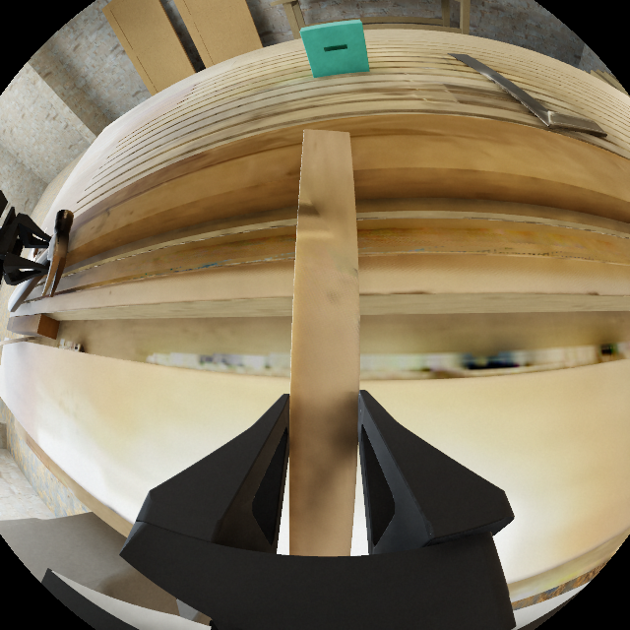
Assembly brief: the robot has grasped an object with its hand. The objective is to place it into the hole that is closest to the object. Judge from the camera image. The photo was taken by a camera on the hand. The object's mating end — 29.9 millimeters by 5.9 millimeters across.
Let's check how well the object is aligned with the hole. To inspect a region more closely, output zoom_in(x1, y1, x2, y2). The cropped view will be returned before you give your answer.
zoom_in(160, 0, 480, 320)
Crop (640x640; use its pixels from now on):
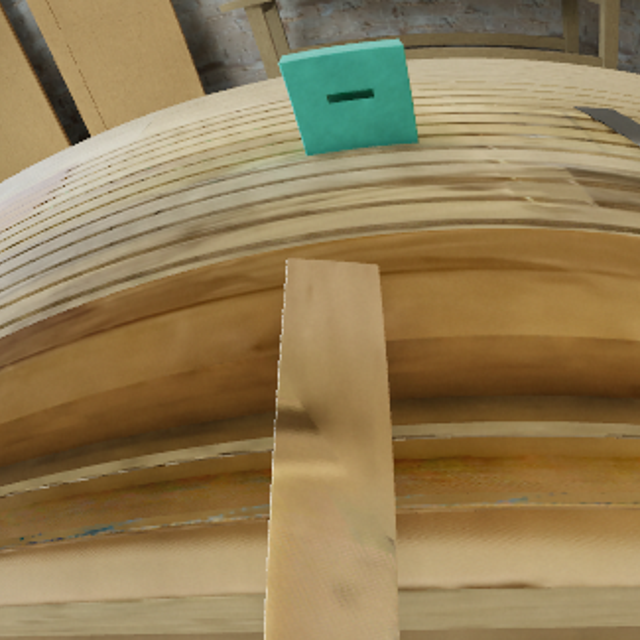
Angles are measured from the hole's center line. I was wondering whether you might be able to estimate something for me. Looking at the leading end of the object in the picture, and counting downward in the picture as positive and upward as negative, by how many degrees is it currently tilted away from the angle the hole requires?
-5°
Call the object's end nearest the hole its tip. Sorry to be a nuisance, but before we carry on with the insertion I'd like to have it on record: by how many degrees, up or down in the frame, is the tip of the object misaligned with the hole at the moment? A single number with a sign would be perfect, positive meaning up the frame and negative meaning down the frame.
+5°
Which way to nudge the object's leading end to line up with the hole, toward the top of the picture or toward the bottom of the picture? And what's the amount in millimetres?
0.0 mm
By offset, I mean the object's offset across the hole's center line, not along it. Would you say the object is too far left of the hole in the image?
Yes
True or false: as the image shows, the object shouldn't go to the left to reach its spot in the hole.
True
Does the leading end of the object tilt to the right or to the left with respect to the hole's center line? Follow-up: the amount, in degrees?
Left, 1°
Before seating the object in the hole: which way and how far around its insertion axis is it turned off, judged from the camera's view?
clockwise 15°
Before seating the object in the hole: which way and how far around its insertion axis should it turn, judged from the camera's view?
counterclockwise 15°
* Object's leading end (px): (332, 266)
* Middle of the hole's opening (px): (350, 95)
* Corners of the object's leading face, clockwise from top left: (287, 258), (378, 263), (376, 275), (287, 271)
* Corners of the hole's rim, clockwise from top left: (326, 95), (372, 88), (374, 97), (328, 103)
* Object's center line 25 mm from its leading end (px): (332, 314)
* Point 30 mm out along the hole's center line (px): (351, 106)
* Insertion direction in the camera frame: [0.03, -0.95, 0.31]
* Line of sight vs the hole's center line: 14°
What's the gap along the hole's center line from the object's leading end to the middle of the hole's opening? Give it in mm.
Can't tell exactly when looking along the axis: roughly 218 to 261 mm. A look from the side would settle it.
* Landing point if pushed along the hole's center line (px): (333, 95)
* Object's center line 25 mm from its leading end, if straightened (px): (332, 308)
